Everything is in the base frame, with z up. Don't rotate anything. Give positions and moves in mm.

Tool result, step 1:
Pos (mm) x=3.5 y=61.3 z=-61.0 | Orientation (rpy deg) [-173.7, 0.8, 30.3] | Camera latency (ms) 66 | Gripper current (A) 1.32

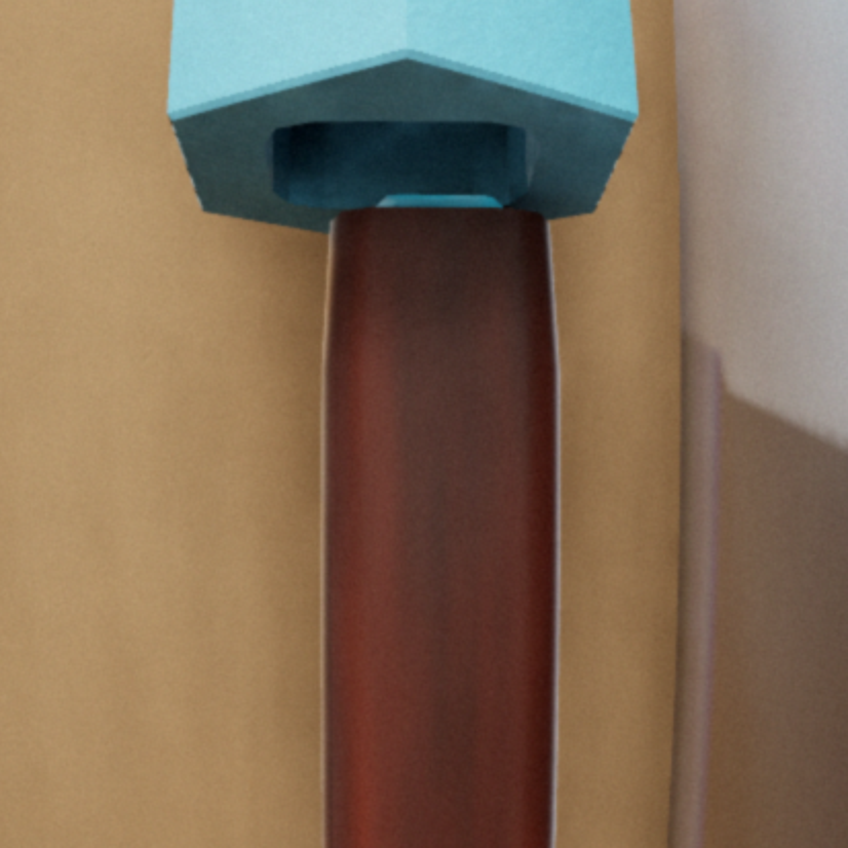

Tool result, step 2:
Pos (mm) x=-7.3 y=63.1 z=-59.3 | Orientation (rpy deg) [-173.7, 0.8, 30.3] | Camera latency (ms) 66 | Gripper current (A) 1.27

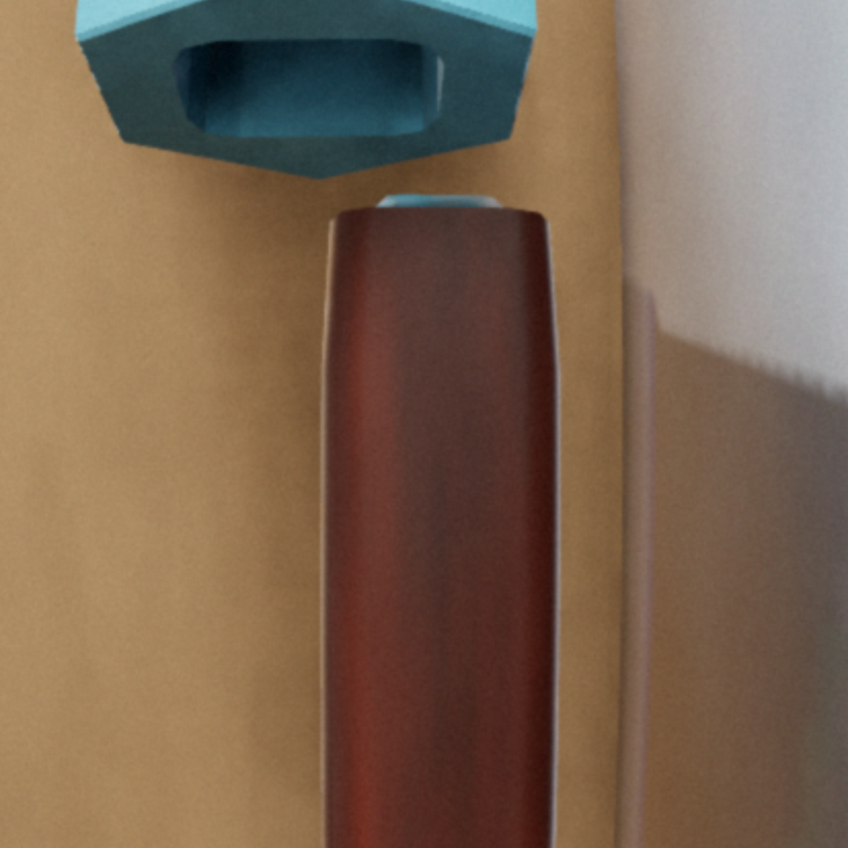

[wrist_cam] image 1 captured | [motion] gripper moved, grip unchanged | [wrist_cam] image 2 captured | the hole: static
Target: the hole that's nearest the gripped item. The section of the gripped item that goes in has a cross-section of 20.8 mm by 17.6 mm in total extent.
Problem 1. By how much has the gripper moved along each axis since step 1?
x=-10.8 y=1.8 z=1.7
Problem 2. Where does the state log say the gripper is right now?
x=-7.3 y=63.1 z=-59.3
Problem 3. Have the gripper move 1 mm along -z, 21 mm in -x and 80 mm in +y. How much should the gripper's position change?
x=-21.0 y=80.0 z=-1.0
